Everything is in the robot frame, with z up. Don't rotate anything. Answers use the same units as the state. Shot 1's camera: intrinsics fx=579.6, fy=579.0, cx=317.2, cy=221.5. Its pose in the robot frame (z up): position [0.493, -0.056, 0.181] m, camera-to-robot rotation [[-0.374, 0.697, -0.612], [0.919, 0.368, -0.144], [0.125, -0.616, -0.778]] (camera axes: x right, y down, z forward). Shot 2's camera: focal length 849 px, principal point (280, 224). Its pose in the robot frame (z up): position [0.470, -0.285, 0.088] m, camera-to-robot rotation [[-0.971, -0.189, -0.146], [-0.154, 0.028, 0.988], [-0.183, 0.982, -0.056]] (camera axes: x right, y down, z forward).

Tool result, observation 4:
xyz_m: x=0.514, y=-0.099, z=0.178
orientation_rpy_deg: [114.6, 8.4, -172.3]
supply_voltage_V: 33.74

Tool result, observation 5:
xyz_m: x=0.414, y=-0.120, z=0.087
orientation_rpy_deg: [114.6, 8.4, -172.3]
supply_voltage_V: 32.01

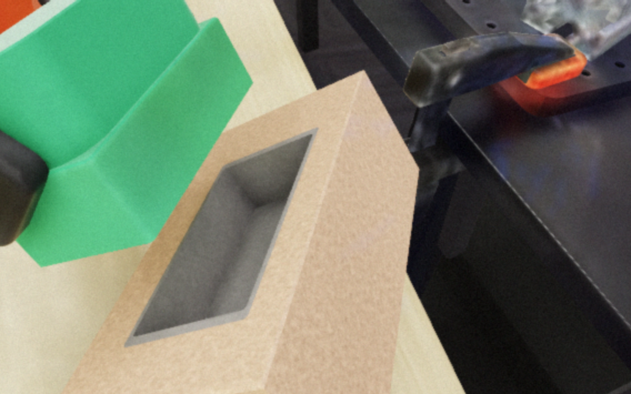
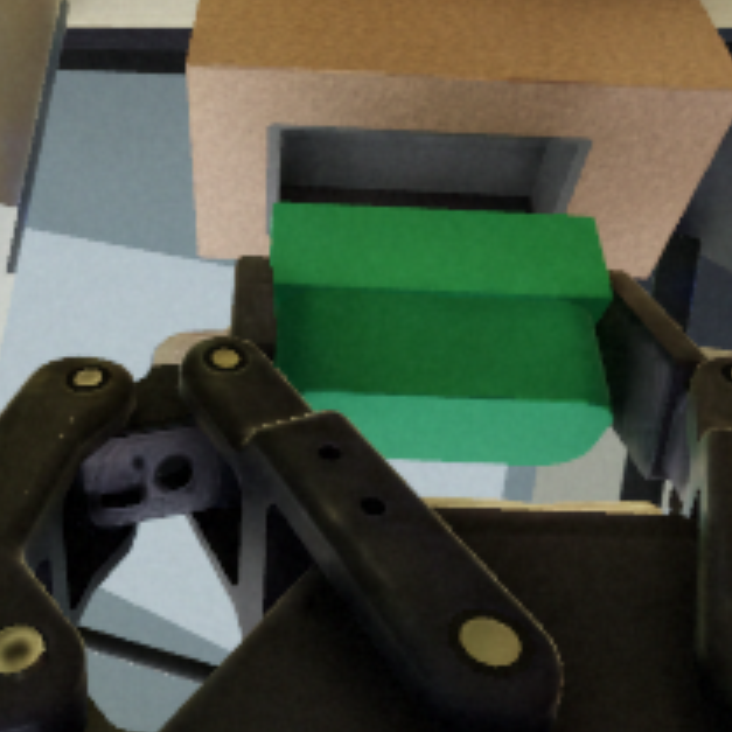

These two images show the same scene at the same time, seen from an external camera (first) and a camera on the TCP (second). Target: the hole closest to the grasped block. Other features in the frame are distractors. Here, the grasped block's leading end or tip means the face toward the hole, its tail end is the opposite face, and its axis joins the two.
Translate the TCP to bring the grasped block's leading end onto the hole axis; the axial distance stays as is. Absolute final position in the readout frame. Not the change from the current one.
x=0.411, y=-0.117, z=0.089
